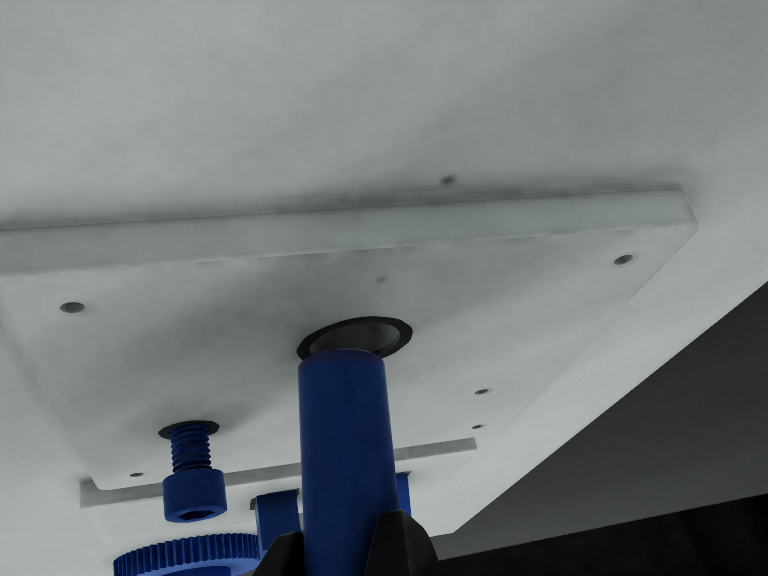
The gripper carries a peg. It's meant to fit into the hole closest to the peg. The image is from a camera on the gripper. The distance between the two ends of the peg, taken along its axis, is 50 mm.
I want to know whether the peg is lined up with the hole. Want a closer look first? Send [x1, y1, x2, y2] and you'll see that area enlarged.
[160, 236, 500, 576]
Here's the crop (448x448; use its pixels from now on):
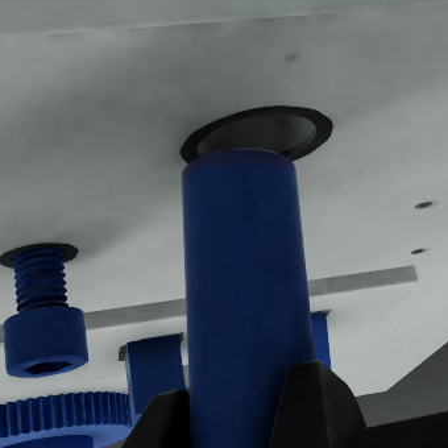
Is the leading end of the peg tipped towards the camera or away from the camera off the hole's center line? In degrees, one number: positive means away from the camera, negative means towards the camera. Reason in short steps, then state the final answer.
If it were straight, the peg would be seen about 68° from end-on
It's seen about 65° from end-on
Its tail end leans 68 - 65 = 3° towards the camera, so its leading end points away from the camera
Answer: 3
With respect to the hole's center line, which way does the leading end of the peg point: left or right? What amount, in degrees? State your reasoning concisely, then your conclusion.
Leading end at (238, 171)
30 mm back along its center line: (251, 391)
If it were straight, that would be at (278, 389)
The difference has a component of 26.5 px left
At about 8.01 px/mm, that's 26.5 / 8.01 = 3.3 mm
Its tail end leans asin(3.3 / 30) = 6° that way, so its leading end points right
Answer: 6° right
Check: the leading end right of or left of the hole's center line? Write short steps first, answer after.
Leading end at (238, 171), hole at (257, 141)
Gap along the axis ≈ 4.0 mm
Pushed straight in, it lands at (234, 145)
Its miss has a component of 23.3 px left
Scale that way ≈ 7.07 px/mm
Offset = 23.3 / 7.07 = 3.3 mm
Answer: Left
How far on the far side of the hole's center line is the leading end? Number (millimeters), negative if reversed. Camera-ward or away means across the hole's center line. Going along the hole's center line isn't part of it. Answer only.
-0.3
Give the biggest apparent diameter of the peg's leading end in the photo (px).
115
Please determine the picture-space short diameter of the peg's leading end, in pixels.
48
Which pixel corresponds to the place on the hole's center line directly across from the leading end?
(262, 167)
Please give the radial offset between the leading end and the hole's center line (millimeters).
3.3
